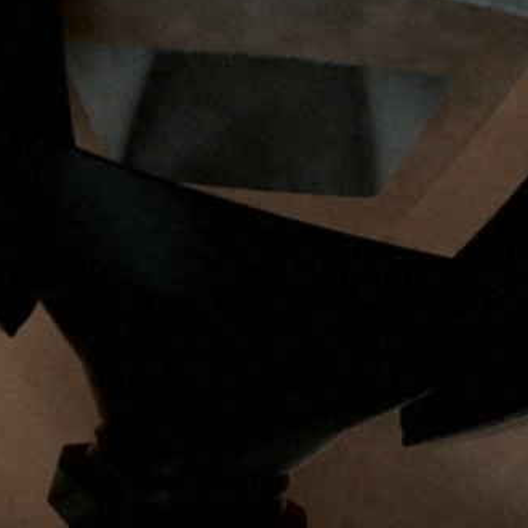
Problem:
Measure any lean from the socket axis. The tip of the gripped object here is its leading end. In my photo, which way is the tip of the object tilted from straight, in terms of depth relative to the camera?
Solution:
Away from the camera
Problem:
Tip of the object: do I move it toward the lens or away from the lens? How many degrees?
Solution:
Toward the lens, 2°
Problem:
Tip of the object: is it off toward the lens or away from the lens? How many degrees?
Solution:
Away from the lens, 2°
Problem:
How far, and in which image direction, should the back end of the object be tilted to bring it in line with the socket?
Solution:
10° to the right
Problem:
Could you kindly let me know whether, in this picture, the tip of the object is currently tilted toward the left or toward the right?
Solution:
The tip is tilted toward the right.
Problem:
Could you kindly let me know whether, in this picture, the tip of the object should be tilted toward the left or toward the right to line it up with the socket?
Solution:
The tip should be tilted toward the left.
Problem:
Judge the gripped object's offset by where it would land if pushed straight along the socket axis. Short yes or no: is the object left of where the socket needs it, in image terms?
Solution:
No
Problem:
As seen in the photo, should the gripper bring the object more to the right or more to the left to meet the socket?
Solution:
It should bring it more to the left.
